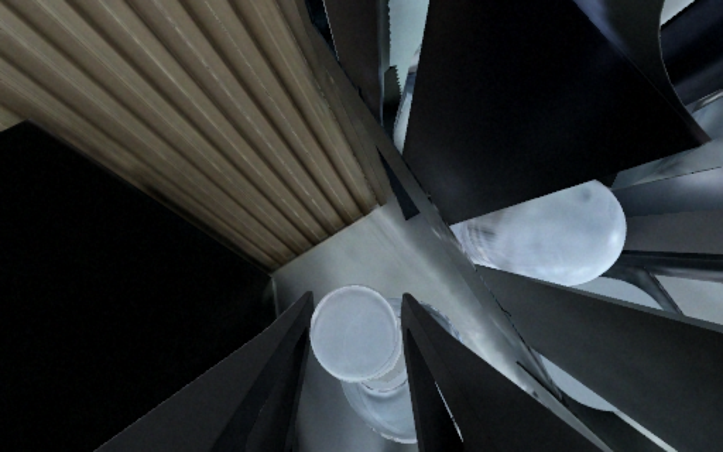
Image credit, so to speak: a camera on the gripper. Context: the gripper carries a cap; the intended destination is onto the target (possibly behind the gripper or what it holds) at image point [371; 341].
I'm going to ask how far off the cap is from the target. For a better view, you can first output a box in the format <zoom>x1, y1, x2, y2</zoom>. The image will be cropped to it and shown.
<zoom>310, 260, 460, 410</zoom>
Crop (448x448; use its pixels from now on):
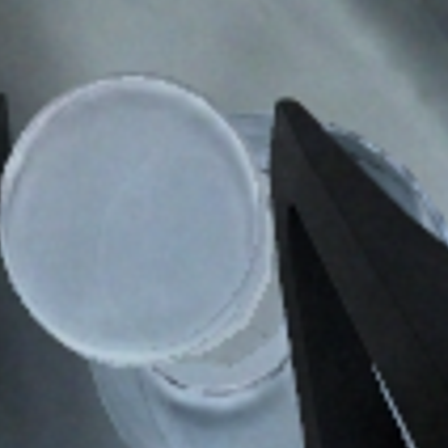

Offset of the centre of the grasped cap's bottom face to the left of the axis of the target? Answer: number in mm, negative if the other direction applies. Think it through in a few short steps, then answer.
Leading end at (136, 217), target at (180, 243)
Gap along the axis ≈ 20.0 mm
Pushed straight on, it lands at (178, 245)
Its miss has a component of 2.2 px to the left
Scale that way ≈ 4.94 px/mm
Offset = 2.2 / 4.94 = 0.4 mm
Answer: 0.4

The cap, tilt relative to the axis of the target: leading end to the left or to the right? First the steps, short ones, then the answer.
Leading end at (136, 217)
20 mm back along its center line: (140, 201)
If it were straight, that would be at (83, 182)
The difference has a component of 51.3 px to the right
At about 6.2 px/mm, that's 51.3 / 6.2 = 8.3 mm
Its back end leans asin(8.3 / 20) = 25° that way, so its leading end points to the left
Answer: Left

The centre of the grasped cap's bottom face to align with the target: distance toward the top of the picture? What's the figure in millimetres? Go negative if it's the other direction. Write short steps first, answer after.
Leading end at (136, 217), target at (180, 243)
Gap along the axis ≈ 20.0 mm
Pushed straight on, it lands at (178, 245)
Its miss has a component of 1.0 px toward the bottom of the picture
Scale that way ≈ 5.7 px/mm
Offset = 1.0 / 5.7 = 0.2 mm
Answer: 0.2

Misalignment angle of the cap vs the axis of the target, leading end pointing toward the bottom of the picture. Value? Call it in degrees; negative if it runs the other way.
-9

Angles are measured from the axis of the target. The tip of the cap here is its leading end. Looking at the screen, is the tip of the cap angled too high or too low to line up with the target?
Too high
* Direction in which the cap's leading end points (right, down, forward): [-0.04, 0.50, 0.86]
